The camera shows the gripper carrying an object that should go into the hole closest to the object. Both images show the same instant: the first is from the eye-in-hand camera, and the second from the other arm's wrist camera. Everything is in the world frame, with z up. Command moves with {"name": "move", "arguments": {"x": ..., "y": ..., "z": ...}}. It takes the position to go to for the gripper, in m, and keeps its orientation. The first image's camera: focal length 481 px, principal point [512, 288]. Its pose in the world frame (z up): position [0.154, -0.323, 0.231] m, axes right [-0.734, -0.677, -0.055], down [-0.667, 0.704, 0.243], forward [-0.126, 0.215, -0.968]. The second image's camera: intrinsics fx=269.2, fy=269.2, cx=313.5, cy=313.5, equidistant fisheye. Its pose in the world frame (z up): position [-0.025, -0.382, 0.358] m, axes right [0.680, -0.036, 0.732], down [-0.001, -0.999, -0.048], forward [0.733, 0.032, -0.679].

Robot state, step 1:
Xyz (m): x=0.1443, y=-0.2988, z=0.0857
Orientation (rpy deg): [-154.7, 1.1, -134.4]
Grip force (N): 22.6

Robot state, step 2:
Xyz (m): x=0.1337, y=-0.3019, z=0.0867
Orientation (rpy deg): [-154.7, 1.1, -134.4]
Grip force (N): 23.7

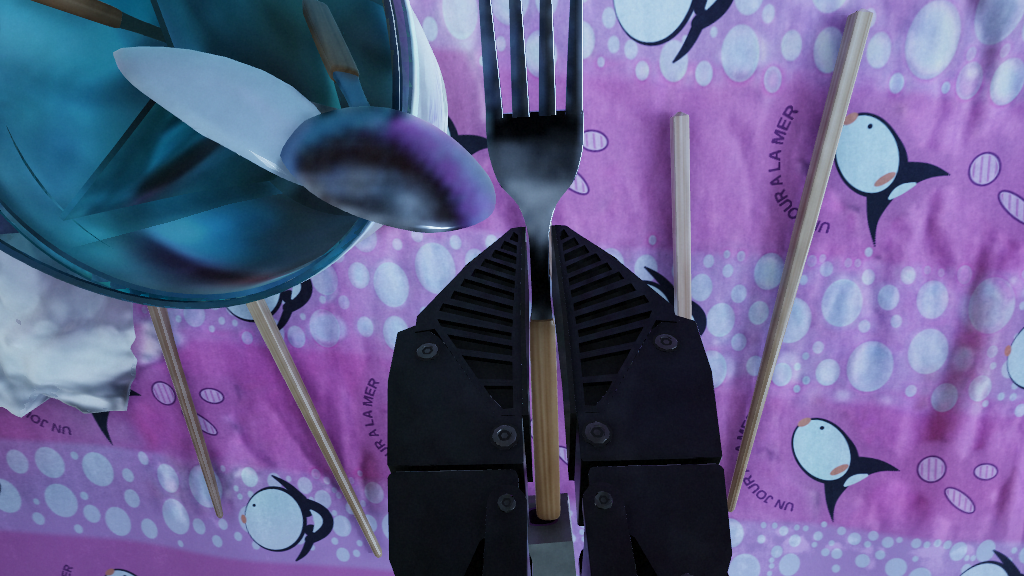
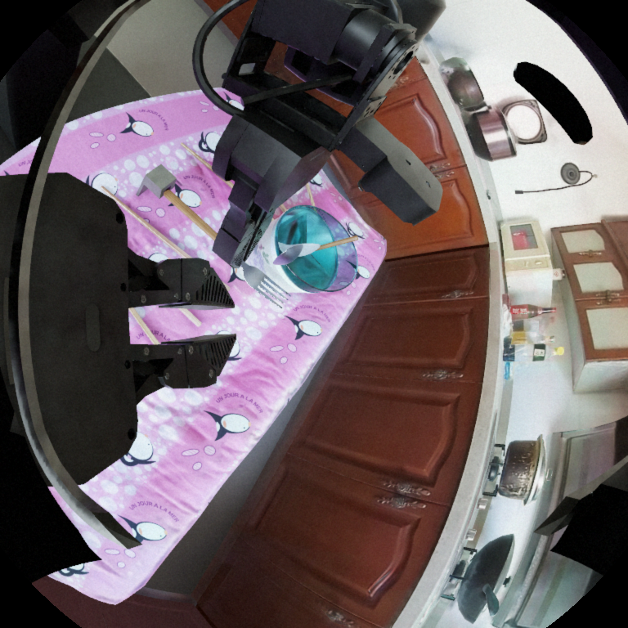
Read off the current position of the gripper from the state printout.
x=0.1337, y=-0.3019, z=0.0867
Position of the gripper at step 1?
x=0.1443, y=-0.2988, z=0.0857
